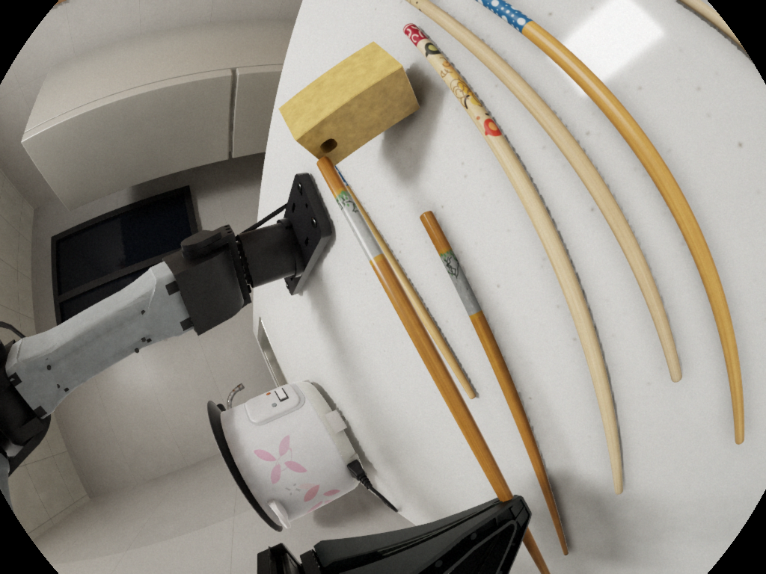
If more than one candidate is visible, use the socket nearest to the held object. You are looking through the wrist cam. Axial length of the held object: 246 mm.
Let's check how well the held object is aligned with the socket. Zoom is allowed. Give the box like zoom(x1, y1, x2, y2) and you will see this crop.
zoom(280, 100, 380, 200)
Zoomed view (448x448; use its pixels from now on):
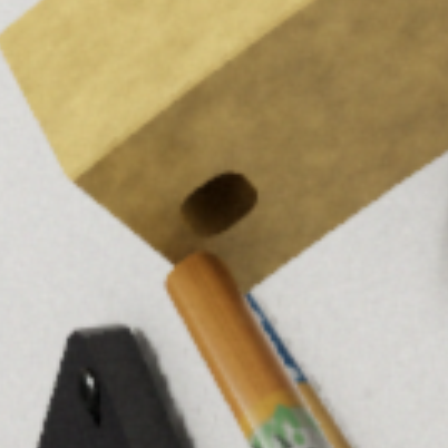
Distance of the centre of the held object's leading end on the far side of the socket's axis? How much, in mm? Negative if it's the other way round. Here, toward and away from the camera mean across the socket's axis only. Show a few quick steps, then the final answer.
Leading end at (193, 272), socket at (218, 204)
Gap along the axis ≈ 2.2 mm
Pushed straight in, it lands at (186, 259)
Its miss has a component of 30.8 px away from the camera
Scale that way ≈ 6.11 px/mm
Offset = 30.8 / 6.11 = 5.0 mm
Final answer: 5.0
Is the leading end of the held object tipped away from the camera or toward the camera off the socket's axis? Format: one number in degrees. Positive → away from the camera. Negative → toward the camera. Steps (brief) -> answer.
If it were straight, the held object would be seen about 50° from end-on
It's seen about 50° from end-on
Its tail end leans 50 - 50 = 0°
Final answer: 0
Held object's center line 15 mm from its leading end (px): (249, 371)
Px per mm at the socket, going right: 9.7
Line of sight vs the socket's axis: 48°
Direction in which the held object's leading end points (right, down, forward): [-0.46, -0.86, 0.22]
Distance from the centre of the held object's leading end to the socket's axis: 7.7 mm
